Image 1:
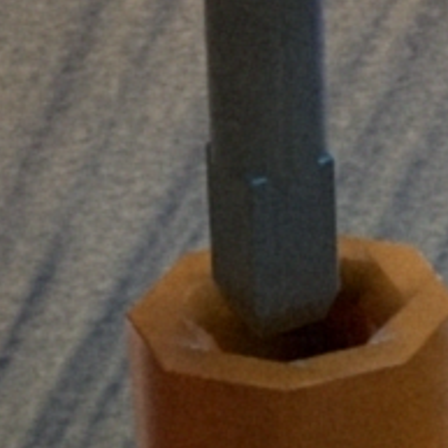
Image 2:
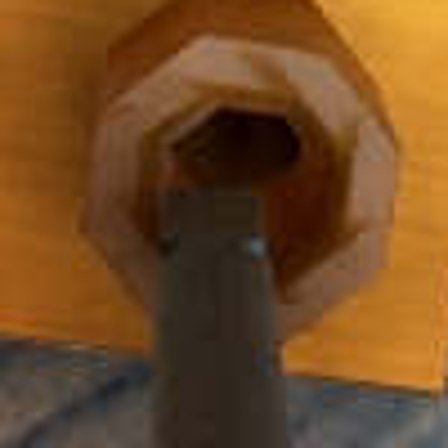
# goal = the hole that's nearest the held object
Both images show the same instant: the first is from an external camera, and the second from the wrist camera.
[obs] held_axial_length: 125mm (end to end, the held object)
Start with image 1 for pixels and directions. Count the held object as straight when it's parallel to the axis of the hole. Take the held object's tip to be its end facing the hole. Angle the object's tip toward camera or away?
toward
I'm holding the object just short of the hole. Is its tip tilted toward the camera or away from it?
Away from the camera.
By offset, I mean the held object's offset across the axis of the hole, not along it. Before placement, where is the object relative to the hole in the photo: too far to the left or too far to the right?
It's too far to the left.
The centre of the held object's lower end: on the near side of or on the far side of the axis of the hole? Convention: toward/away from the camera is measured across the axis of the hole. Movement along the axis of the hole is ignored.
Near side
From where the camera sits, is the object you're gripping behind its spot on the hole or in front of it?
In front
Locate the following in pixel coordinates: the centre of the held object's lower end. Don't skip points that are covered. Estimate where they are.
(276, 314)
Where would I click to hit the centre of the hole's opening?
(292, 306)
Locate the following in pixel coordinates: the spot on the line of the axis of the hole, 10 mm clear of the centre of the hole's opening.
(284, 200)
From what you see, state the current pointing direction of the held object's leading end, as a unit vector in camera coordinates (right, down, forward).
[0.04, 0.83, 0.56]
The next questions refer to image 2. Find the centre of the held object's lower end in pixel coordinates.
(211, 221)
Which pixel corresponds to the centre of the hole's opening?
(241, 192)
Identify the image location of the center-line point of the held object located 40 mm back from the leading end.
(220, 418)
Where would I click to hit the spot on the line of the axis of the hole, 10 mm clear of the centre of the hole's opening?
(245, 224)
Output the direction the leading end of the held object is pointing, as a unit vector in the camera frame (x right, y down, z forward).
[-0.03, -0.19, 0.98]
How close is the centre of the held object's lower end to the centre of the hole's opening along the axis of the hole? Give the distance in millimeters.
1 mm
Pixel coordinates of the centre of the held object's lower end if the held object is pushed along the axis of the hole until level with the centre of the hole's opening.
(211, 218)
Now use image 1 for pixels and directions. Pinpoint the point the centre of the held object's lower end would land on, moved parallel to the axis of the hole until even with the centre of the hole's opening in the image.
(277, 325)
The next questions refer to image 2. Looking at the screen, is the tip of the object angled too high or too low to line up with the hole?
Too high
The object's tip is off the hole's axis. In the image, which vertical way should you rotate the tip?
Down
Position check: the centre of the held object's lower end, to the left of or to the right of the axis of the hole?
Left
